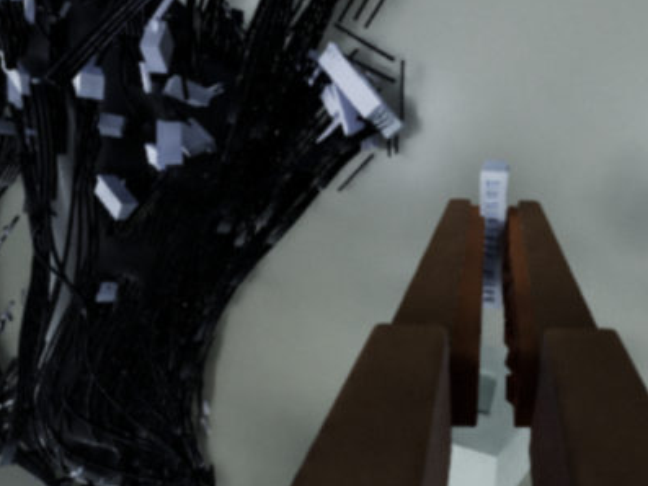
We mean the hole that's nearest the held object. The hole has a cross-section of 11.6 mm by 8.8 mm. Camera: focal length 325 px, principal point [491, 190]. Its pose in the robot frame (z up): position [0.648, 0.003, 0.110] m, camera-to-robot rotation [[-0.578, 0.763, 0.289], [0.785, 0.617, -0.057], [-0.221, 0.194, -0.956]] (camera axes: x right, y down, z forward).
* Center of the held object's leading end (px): [491, 296]
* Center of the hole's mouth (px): [478, 389]
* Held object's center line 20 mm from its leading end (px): [494, 217]
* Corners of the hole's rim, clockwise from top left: [469, 366], [499, 373], [489, 415], [455, 406]
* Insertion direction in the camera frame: [-0.03, 0.90, 0.43]
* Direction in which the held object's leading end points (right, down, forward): [-0.03, 0.91, 0.41]
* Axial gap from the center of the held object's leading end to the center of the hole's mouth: 33.0 mm
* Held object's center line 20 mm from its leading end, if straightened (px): [493, 218]
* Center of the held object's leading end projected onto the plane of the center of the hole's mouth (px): [488, 391]
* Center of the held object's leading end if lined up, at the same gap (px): [479, 294]
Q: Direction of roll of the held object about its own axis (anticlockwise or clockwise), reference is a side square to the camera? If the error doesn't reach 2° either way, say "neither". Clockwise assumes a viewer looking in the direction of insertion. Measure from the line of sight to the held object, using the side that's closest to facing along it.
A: Clockwise
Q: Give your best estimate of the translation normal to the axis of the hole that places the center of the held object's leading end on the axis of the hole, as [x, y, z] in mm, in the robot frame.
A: [1.4, -2.2, 0.1]
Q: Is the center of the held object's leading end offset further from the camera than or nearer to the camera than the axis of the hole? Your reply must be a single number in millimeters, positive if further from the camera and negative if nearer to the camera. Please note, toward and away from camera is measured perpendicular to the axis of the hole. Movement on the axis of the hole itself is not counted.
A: -0.5
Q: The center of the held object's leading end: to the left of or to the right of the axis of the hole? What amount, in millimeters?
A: 2.6 mm right
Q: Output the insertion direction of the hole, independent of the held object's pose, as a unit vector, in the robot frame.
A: [0.83, 0.51, -0.23]
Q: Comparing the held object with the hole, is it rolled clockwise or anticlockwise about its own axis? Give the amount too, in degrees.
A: 7° anticlockwise
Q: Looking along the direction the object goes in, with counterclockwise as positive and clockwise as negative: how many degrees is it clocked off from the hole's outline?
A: 7°
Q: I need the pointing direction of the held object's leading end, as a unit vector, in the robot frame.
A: [0.83, 0.52, -0.21]
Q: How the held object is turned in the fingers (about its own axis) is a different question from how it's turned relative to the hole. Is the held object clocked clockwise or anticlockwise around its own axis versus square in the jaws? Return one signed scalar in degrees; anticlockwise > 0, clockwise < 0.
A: -6
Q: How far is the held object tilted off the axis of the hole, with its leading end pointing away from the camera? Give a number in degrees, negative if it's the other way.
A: -1
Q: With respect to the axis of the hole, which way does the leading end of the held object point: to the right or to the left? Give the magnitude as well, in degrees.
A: 0°
